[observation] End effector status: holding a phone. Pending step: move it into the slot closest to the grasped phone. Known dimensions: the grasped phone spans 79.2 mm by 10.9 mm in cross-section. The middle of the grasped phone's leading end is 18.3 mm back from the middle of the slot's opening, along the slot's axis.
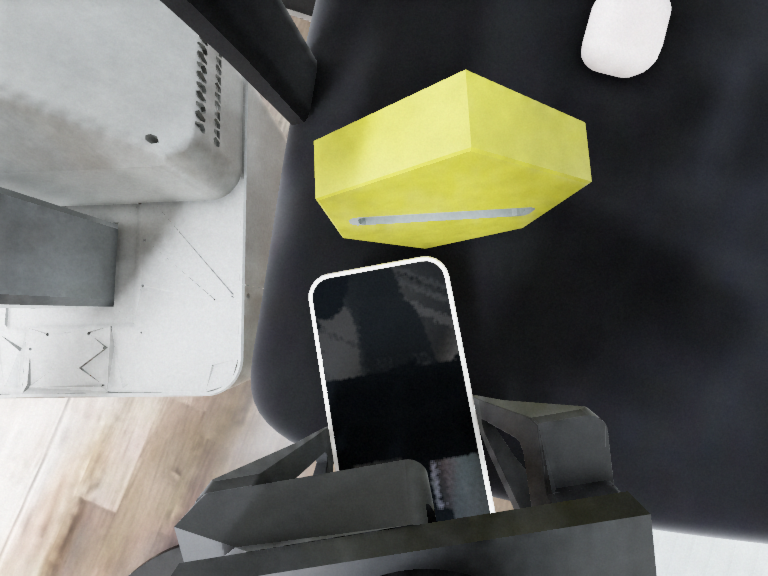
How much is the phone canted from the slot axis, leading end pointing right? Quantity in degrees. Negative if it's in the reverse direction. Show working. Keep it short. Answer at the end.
Leading end at (374, 265)
50 mm back along its center line: (390, 354)
If it were straight, that would be at (378, 355)
The difference has a component of 11.3 px right
At about 1.81 px/mm, that's 11.3 / 1.81 = 6.2 mm
Its back end leans asin(6.2 / 50) = 7° that way, so its leading end points left
Answer: -7
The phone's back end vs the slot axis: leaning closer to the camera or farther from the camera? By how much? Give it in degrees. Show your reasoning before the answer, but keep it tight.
If it were straight, the phone would be seen about 81° from end-on
It's seen about 81° from end-on
Its back end leans 81 - 81 = 0°
Answer: 0°
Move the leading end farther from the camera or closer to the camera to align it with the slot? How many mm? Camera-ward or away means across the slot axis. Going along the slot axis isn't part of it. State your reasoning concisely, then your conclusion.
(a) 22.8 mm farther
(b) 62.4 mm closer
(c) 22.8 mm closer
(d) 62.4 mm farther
Leading end at (374, 265), slot at (440, 216)
Gap along the axis ≈ 18.3 mm
Pushed straight in, it lands at (373, 234)
Its miss has a component of 12.3 px farther from the camera
Scale that way ≈ 0.54 px/mm
Offset = 12.3 / 0.54 = 22.8 mm
Answer: c
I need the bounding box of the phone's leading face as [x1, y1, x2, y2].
[317, 254, 430, 276]
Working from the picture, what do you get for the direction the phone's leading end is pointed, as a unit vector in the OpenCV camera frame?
[-0.17, -0.98, 0.08]
